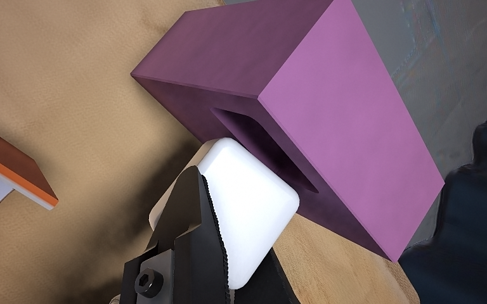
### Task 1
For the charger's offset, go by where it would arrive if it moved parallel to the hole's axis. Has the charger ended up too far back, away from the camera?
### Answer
Yes
